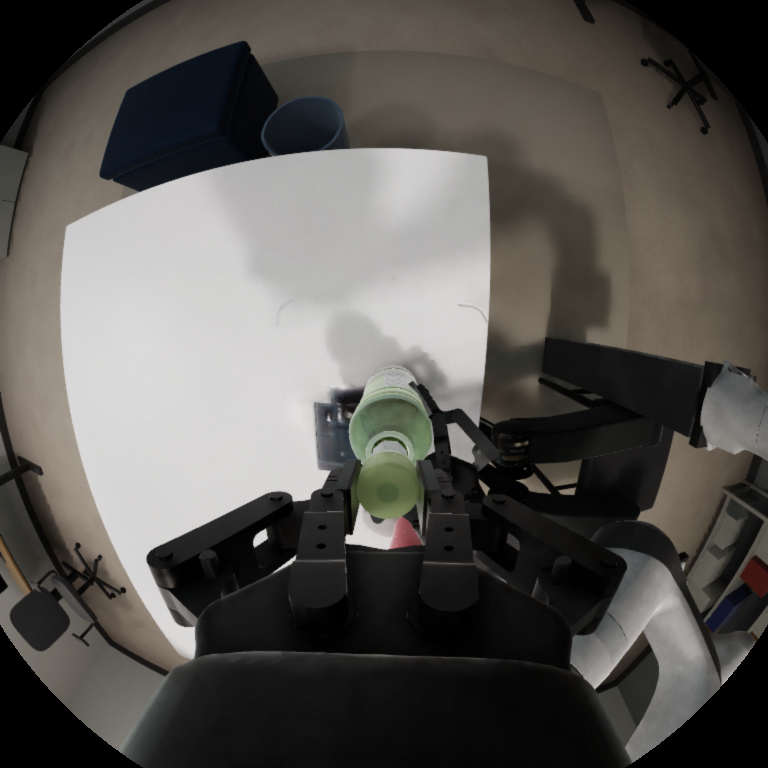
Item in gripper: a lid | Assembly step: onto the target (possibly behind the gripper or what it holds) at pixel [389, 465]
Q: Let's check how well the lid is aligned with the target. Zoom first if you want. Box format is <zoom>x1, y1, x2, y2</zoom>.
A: <zoom>310, 360, 450, 500</zoom>
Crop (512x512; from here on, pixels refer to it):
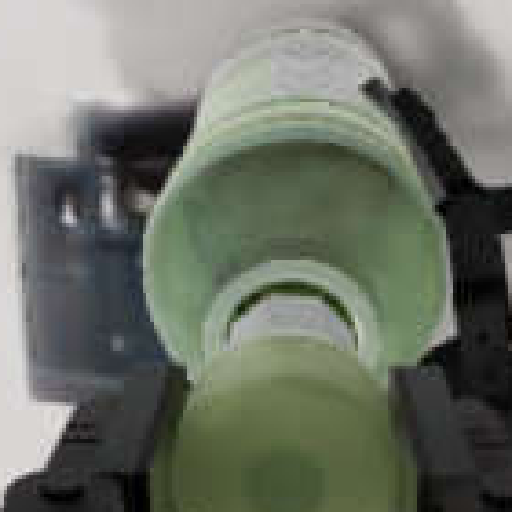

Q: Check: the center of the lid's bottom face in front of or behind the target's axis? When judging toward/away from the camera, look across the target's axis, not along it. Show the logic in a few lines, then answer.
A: Leading end at (286, 433), target at (289, 387)
Gap along the axis ≈ 36.8 mm
Pushed straight on, it lands at (291, 326)
Its miss has a component of 60.7 px toward the viewer
Scale that way ≈ 5.3 px/mm
Offset = 60.7 / 5.3 = 11.5 mm
Answer: In front

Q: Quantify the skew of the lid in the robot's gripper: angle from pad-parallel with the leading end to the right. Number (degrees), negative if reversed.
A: 0

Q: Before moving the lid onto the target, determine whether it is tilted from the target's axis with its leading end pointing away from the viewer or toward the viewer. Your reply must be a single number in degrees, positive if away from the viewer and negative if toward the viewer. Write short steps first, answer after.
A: If it were straight, the lid would be seen about 29° from end-on
It's seen about 21° from end-on
Its back end leans 29 - 21 = 8° toward the viewer, so its leading end points away from the viewer
Answer: +8

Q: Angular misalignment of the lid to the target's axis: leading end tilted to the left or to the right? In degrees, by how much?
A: 0°

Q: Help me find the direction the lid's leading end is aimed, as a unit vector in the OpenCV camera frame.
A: [0.03, -0.07, 1.00]

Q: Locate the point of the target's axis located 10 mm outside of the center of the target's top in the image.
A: (288, 414)

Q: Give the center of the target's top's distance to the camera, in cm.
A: 19.7 cm
